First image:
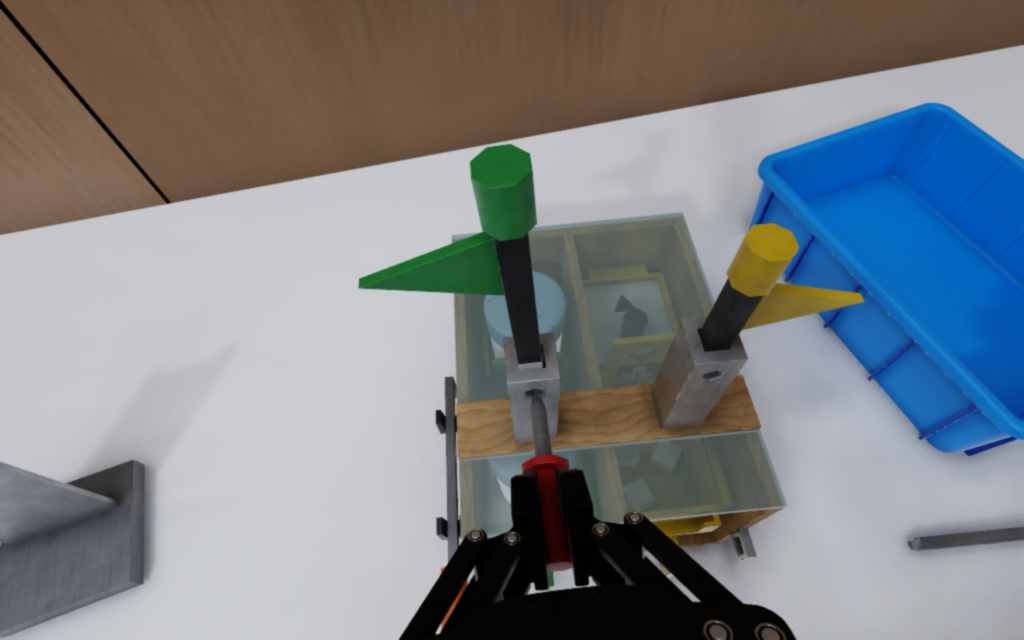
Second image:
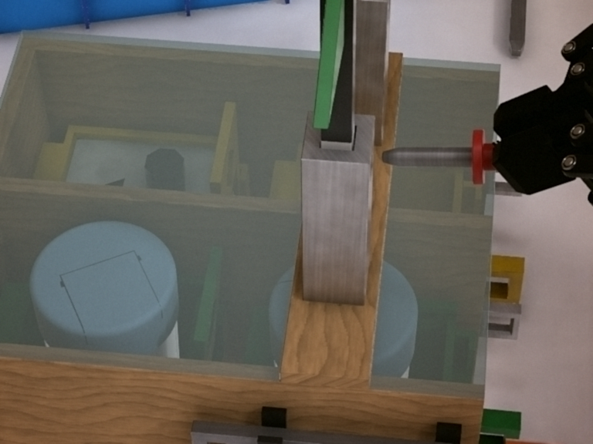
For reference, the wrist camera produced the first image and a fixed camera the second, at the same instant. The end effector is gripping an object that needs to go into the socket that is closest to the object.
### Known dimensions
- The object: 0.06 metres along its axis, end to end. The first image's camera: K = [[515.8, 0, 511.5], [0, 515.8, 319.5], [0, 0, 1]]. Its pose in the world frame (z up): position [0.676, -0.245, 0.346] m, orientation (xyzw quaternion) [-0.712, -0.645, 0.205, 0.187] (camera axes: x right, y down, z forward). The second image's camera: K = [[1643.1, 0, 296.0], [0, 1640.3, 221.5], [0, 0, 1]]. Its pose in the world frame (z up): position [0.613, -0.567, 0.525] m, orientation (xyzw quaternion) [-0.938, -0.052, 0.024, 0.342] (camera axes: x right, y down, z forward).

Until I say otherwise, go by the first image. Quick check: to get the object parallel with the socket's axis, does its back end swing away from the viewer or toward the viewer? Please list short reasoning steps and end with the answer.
If it were straight, the object would be seen about 67° from end-on
It's seen about 60° from end-on
Its back end leans 67 - 60 = 7° toward the viewer, so its leading end points away from the viewer
=> Away

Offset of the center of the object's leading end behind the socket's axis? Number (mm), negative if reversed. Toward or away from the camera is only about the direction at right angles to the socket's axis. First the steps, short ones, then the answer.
The first image: leading end at (536, 397), socket at (534, 393)
The second image: leading end at (382, 157), socket at (371, 166)
Let g be the gap along the axis, d the offset away from the first image's camera, and s the offset to the right in the first image
s ≈ 0.7 mm
In the first image it looks 1.3 mm out along the axis: 0.91 g + 0.4 d = 1.3
In the second image it looks -3.1 mm across the axis (down is positive): 0.64 d - 0.77 s = -3.1
Solving: g = 3.2 mm, d = -4.0 mm
=> -4.0

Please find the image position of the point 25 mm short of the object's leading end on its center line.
(544, 459)

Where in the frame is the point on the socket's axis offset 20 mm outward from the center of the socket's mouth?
(540, 443)

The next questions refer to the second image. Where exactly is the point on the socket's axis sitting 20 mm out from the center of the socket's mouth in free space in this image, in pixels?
(438, 171)

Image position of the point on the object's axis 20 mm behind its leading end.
(449, 156)

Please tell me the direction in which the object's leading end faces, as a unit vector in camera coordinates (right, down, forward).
[-0.99, 0.00, 0.17]

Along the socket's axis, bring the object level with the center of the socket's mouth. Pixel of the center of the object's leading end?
(371, 156)

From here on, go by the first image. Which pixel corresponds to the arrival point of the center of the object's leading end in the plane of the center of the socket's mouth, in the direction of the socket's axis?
(535, 389)
